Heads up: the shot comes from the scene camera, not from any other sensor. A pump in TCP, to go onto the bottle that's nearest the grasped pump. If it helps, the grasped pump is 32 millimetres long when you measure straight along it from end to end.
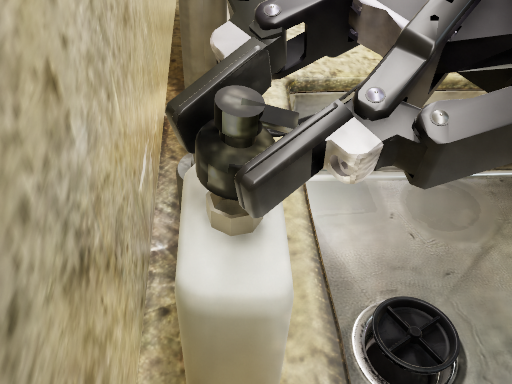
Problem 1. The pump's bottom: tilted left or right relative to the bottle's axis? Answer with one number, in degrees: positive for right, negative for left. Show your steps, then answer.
Bottom at (234, 173)
30 mm back along its center line: (239, 102)
If it were straight, that would be at (234, 94)
The difference has a component of 4.9 px right
At about 3.58 px/mm, that's 4.9 / 3.58 = 1.4 mm
Its top leans asin(1.4 / 30) = 3° that way, so its bottom points left
So: -3

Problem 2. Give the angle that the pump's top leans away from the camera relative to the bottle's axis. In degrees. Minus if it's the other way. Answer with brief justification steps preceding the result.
If it were straight, the pump would be seen about 48° from end-on
It's seen about 41° from end-on
Its top leans 48 - 41 = 7° toward the camera, so its bottom points away from the camera
So: -7
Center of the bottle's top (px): (234, 197)
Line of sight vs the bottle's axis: 45 degrees
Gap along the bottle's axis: 10.6 mm
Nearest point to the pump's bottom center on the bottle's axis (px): (234, 174)
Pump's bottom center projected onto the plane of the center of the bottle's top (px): (234, 196)
